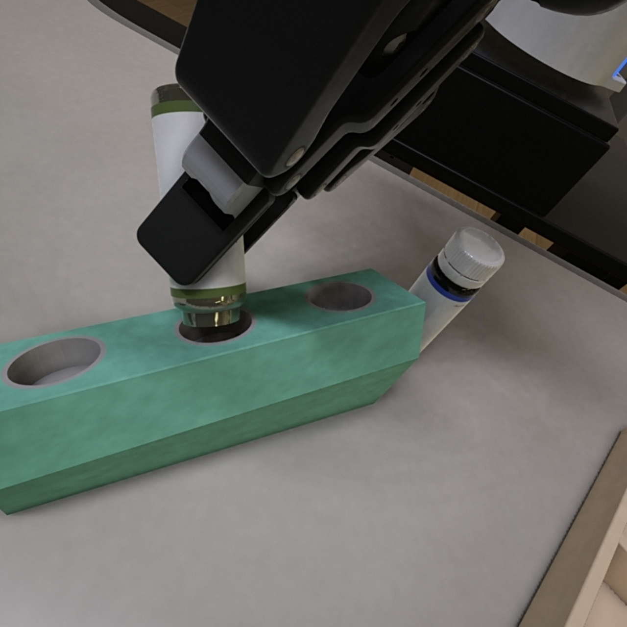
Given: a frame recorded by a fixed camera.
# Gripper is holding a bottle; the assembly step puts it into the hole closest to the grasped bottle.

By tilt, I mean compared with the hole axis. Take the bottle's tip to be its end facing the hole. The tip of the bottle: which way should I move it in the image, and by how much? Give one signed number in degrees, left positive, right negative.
-3.3°
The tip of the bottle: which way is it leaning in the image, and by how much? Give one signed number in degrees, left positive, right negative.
3.3°
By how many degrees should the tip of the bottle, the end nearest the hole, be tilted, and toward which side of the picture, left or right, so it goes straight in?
3.3° to the right
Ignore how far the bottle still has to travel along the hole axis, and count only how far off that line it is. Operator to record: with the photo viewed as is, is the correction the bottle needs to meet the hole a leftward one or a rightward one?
Rightward
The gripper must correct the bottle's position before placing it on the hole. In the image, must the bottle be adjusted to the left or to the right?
To the right
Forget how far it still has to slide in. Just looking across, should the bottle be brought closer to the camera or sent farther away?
farther away
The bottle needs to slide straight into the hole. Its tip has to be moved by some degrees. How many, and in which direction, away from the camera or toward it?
15.3 degrees, away from the camera.
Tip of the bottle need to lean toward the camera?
No
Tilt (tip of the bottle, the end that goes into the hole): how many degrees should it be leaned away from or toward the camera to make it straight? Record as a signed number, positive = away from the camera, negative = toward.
15.3°
